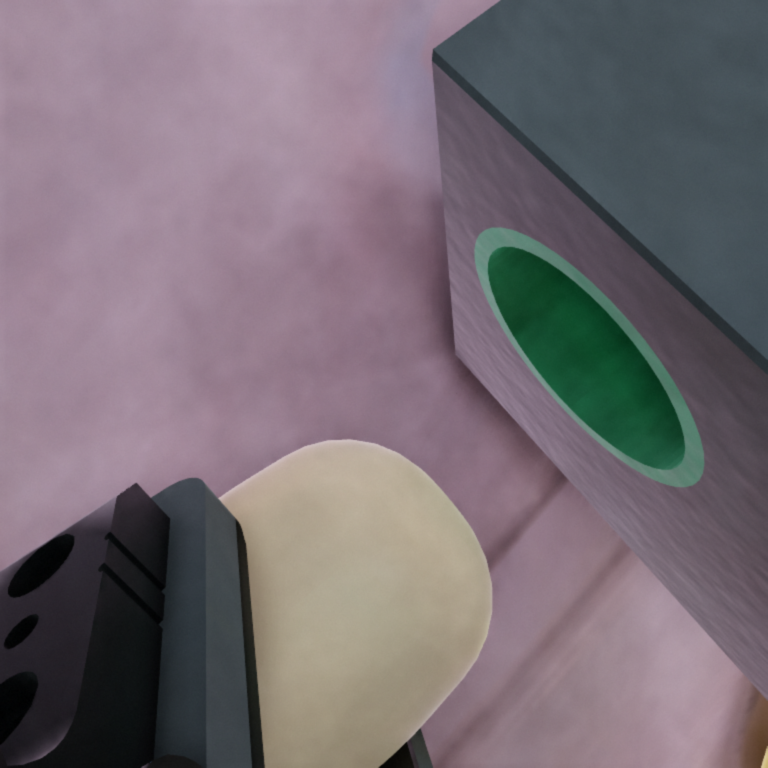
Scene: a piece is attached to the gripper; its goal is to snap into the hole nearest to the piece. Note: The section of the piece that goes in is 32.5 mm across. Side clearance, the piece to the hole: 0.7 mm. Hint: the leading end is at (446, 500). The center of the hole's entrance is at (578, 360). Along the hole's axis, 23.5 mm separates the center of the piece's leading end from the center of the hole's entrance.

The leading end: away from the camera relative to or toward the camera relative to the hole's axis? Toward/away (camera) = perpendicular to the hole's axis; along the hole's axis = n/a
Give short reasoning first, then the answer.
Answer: Leading end at (446, 500), hole at (578, 360)
Gap along the axis ≈ 23.5 mm
Pushed straight in, it lands at (599, 377)
Its miss has a component of 5.0 px toward the camera
Scale that way ≈ 2.69 px/mm
Offset = 5.0 / 2.69 = 1.9 mm
Final answer: toward
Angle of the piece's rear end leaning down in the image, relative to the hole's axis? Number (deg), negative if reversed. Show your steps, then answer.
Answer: Leading end at (446, 500)
20 mm back along its center line: (312, 614)
If it were straight, that would be at (310, 611)
The difference has a component of 3.4 px down in the image
At about 8.97 px/mm, that's 3.4 / 8.97 = 0.4 mm
Its rear end leans asin(0.4 / 20) = 1° that way, so its leading end points up in the image
Final answer: +1
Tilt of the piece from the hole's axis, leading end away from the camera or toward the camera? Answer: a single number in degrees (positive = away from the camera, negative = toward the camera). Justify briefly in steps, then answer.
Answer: Leading end at (446, 500)
20 mm back along its center line: (312, 614)
If it were straight, that would be at (310, 611)
The difference has a component of 0.4 px toward the camera
At about 1.2 px/mm, that's 0.4 / 1.2 = 0.3 mm
Its rear end leans asin(0.3 / 20) = 1° that way, so its leading end points away from the camera
Final answer: +1
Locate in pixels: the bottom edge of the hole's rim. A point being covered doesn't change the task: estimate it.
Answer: (671, 469)
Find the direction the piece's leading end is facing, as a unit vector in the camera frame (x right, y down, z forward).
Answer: [0.77, -0.62, 0.14]
